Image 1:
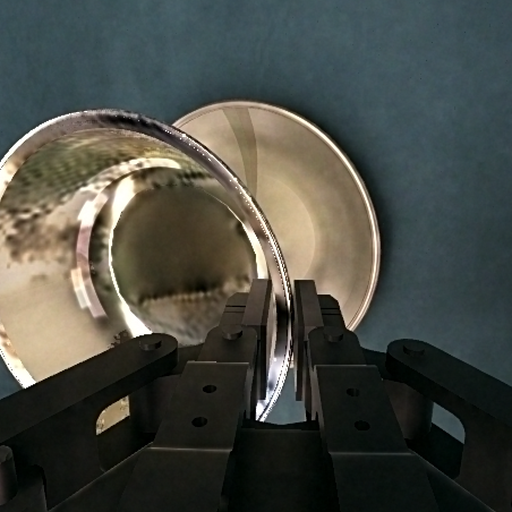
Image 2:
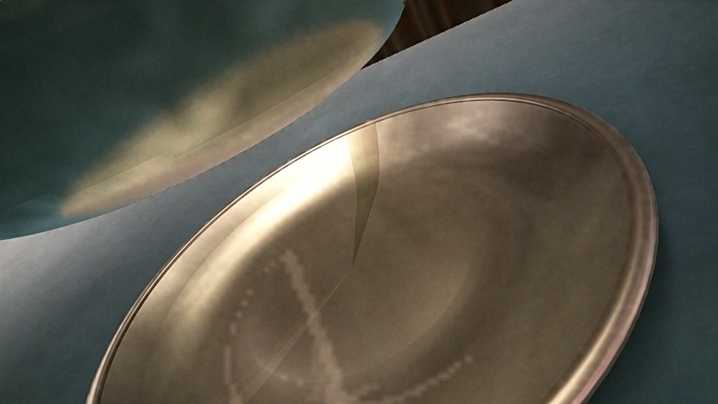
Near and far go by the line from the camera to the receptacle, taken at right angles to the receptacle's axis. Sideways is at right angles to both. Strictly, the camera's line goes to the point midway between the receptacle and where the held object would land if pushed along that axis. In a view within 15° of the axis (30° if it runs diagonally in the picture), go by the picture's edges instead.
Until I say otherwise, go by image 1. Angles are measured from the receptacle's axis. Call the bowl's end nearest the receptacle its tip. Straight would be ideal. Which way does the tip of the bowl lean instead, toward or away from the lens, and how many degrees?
Away from the lens, 5°
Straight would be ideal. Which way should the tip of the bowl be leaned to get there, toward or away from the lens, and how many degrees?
Toward the lens, 5°
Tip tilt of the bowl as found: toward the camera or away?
As found, the tip is tilted 5° away from the camera.
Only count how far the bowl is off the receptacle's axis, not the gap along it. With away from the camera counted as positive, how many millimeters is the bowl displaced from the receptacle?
9 mm
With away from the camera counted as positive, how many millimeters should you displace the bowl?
-9 mm
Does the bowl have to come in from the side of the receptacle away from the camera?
Yes
